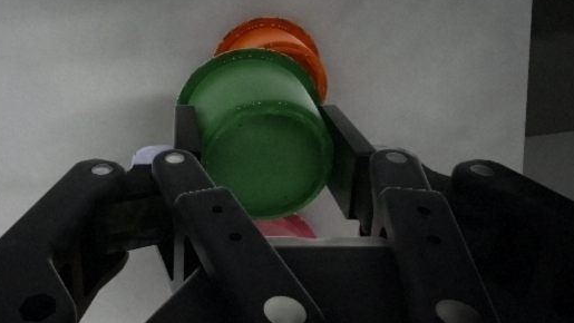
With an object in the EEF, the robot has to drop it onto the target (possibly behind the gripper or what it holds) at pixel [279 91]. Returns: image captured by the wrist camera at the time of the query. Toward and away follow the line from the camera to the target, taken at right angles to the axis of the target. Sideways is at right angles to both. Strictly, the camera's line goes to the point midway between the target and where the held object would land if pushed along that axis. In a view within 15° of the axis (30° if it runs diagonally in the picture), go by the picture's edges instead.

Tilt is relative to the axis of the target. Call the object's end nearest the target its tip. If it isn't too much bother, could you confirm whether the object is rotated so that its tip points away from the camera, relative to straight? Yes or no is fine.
No
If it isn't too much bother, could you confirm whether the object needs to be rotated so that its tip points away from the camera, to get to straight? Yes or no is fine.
Yes
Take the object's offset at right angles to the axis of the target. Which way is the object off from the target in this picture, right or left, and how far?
Left, 15.3 mm
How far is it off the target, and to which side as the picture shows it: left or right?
15.3 mm to the left
